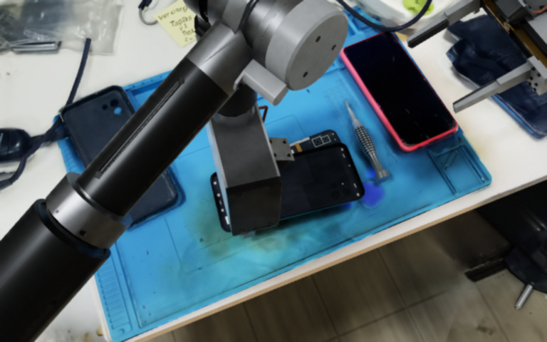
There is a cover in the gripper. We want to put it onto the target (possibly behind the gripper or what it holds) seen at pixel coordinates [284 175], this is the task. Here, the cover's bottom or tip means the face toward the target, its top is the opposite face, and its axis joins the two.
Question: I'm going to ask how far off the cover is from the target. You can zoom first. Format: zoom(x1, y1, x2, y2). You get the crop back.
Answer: zoom(170, 10, 480, 320)
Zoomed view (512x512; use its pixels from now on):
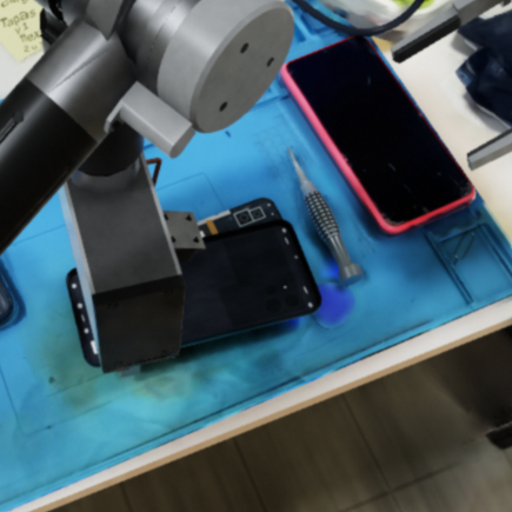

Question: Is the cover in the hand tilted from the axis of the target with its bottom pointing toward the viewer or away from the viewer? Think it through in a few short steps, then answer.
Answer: Bottom at (192, 294)
10 mm back along its center line: (192, 287)
If it were straight, that would be at (192, 288)
The difference has a component of 1.0 px away from the viewer
At about 1.34 px/mm, that's 1.0 / 1.34 = 0.7 mm
Its top leans asin(0.7 / 10) = 4° that way, so its bottom points toward the viewer
=> toward

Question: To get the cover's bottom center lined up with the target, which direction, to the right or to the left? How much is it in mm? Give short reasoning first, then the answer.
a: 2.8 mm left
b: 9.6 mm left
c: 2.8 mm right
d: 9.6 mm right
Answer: Bottom at (192, 294), target at (188, 274)
Gap along the axis ≈ 9.7 mm
Pushed straight on, it lands at (192, 300)
Its miss has a component of 4.0 px to the right
Scale that way ≈ 1.42 px/mm
Offset = 4.0 / 1.42 = 2.8 mm
=> a

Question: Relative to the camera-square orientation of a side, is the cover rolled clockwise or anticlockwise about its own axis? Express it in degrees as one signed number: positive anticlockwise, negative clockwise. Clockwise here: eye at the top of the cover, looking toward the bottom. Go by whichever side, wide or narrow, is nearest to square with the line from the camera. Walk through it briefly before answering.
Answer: Across its bottom, its midline runs from (79, 322) to (302, 267)
Square to the camera, that would run from (77, 292) to (308, 296)
So it's rolled about 17° anticlockwise
=> 17

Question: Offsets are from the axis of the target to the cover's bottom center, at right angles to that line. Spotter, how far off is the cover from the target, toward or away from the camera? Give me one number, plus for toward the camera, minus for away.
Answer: +20.1 mm

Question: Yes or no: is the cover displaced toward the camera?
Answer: Yes

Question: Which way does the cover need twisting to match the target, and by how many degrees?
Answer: Counterclockwise, 7°

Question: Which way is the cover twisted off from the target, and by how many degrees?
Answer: Clockwise, 7°
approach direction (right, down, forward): [0.02, 0.44, 0.90]
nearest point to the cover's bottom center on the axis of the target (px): (188, 268)
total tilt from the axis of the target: 4°
